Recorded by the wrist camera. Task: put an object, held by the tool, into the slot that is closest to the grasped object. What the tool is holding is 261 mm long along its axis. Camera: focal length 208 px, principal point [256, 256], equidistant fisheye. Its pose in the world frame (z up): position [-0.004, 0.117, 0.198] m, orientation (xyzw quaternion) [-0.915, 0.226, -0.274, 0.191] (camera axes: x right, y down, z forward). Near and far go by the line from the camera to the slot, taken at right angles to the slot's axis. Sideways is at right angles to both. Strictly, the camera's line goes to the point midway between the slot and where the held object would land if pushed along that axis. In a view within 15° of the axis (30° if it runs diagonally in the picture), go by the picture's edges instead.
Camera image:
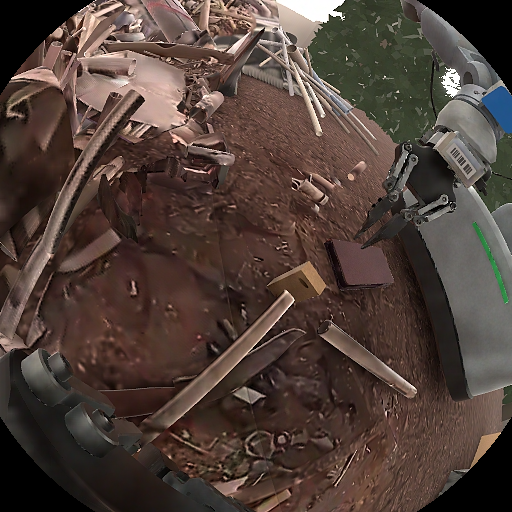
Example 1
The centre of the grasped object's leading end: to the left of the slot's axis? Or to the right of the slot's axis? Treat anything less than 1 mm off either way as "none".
Left
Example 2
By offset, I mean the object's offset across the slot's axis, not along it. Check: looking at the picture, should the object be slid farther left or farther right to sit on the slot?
Farther right
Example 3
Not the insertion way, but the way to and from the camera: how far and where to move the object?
3.5 mm closer to the camera
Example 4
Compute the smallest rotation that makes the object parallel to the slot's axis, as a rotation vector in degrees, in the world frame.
[0, -1, 1]
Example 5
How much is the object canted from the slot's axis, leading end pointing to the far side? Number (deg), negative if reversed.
+1
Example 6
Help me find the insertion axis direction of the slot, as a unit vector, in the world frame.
[0.98, 0.22, 0.00]
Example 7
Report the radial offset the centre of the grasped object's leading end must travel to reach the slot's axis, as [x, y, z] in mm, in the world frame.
[0.4, -1.7, 3.9]
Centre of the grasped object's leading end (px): [289, 295]
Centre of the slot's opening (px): [303, 282]
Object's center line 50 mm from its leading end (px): [255, 331]
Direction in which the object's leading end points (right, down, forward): [0.62, -0.47, 0.63]
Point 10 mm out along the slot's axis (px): [298, 289]
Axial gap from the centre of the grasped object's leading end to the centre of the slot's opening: 0.0194 m
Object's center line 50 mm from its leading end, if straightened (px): [255, 332]
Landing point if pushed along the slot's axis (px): [299, 283]
